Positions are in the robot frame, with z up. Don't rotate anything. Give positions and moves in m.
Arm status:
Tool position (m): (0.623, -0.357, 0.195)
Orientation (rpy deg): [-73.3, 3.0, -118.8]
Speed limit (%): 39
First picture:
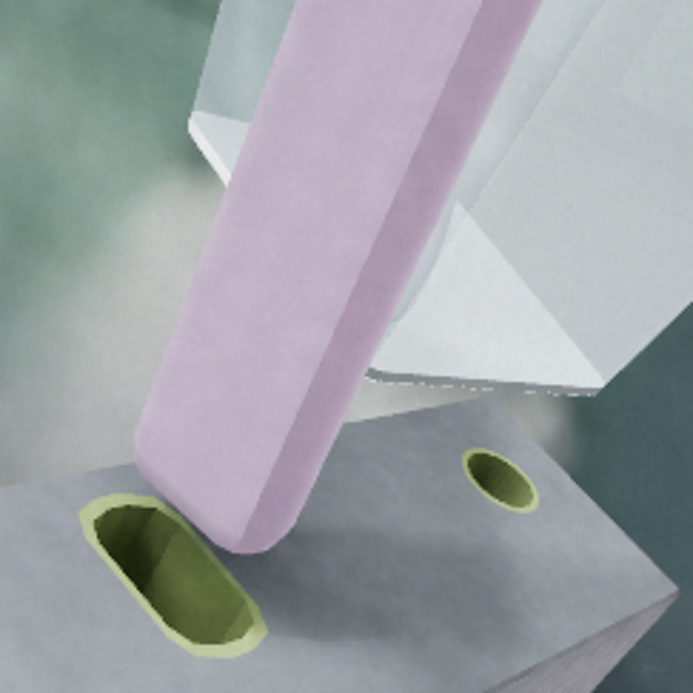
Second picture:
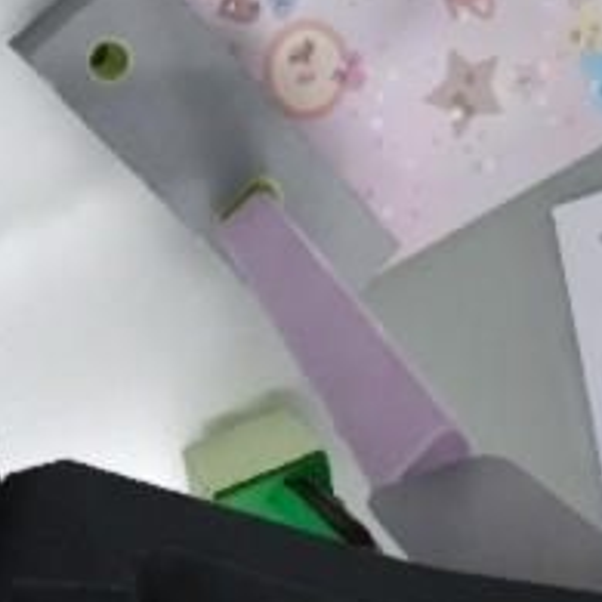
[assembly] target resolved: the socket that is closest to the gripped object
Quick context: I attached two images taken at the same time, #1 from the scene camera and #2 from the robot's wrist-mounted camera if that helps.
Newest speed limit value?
39%

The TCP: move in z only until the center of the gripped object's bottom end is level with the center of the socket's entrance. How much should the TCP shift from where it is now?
(0.000, 0.000, -0.005)
